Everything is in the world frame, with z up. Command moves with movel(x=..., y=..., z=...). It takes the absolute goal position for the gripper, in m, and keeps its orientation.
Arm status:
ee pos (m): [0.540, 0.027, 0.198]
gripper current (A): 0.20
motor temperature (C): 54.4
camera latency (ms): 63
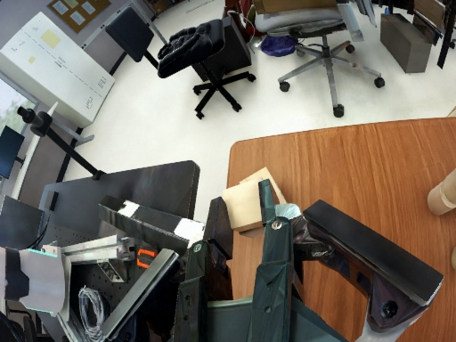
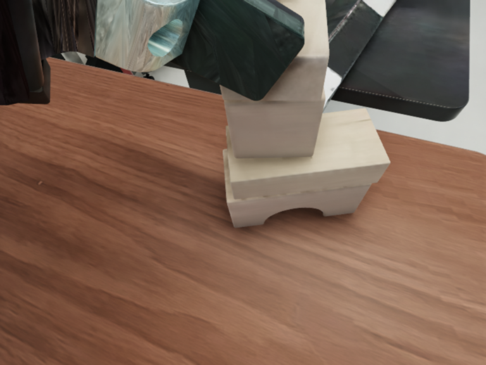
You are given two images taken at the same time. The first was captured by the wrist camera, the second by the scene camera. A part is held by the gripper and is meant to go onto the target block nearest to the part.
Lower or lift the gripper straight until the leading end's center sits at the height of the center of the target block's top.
movel(x=0.540, y=0.027, z=0.198)
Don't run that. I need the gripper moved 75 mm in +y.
movel(x=0.540, y=0.102, z=0.198)
